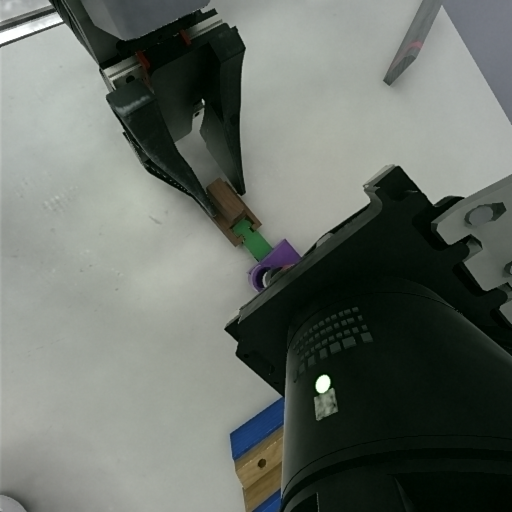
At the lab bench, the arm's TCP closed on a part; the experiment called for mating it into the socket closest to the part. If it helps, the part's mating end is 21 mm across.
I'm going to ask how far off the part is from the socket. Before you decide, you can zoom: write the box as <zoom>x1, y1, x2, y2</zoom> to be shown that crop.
<zoom>230, 210, 330, 310</zoom>
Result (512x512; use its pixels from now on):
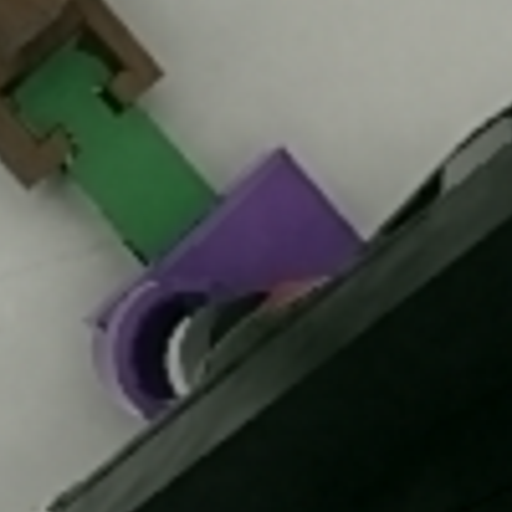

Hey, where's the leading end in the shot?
(211,360)

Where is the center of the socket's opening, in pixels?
(190,353)

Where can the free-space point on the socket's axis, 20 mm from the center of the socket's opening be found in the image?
(217,358)

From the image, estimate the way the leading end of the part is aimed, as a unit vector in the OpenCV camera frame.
[-0.30, 0.11, 0.95]

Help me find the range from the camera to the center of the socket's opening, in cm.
23.2 cm

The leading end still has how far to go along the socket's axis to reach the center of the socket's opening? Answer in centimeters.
Can't tell exactly from this far: probably 0 to 2.3 cm. A closer look would settle it.

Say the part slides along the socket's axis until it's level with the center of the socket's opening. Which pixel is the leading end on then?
(199,358)

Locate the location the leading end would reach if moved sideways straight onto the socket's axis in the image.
(201,355)

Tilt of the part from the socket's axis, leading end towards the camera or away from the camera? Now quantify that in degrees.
Unclear from this view: probably between 10 deg towards and 36 deg away. A closer look or another angle would help.

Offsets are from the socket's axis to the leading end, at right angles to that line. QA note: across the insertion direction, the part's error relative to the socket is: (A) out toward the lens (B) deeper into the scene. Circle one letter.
B

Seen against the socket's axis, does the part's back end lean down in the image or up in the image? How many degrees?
Hard to tell from this view: probably between 14 deg up and 32 deg down. A closer look or another angle would help.
